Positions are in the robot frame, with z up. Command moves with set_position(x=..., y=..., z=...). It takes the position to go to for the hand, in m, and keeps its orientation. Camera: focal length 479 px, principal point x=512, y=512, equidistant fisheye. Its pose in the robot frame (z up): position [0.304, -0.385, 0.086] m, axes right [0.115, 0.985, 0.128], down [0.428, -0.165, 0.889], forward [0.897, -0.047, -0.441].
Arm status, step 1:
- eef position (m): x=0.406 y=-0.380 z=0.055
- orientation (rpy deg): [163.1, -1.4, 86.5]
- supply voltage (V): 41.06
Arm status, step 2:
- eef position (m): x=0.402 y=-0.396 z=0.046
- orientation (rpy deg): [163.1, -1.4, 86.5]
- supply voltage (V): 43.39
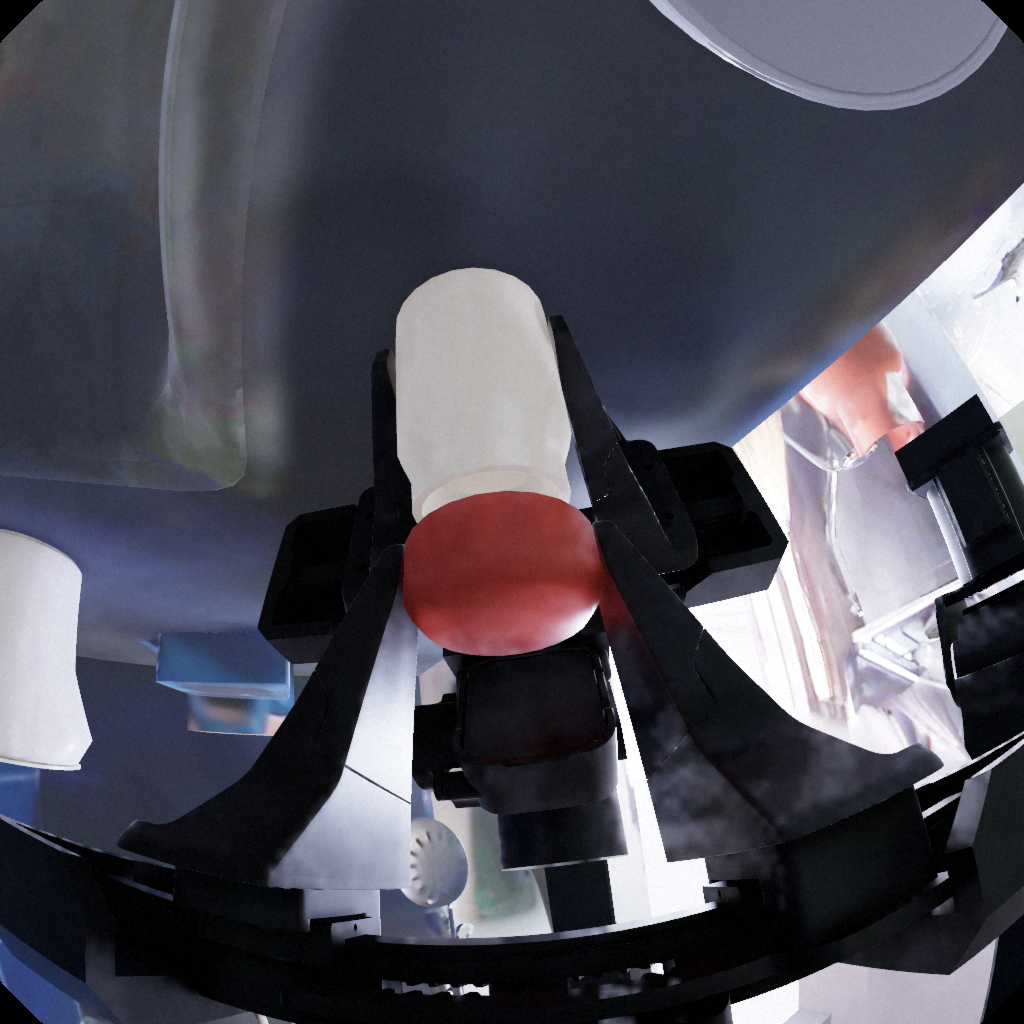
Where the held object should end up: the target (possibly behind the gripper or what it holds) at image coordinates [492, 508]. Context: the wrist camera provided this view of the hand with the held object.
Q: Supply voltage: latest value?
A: 43.39 V

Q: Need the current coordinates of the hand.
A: x=0.402 y=-0.396 z=0.046

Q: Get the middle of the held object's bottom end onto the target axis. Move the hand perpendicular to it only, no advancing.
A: set_position(x=0.395, y=-0.396, z=0.046)

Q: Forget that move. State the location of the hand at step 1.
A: x=0.406 y=-0.380 z=0.055

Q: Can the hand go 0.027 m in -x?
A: set_position(x=0.375, y=-0.396, z=0.046)
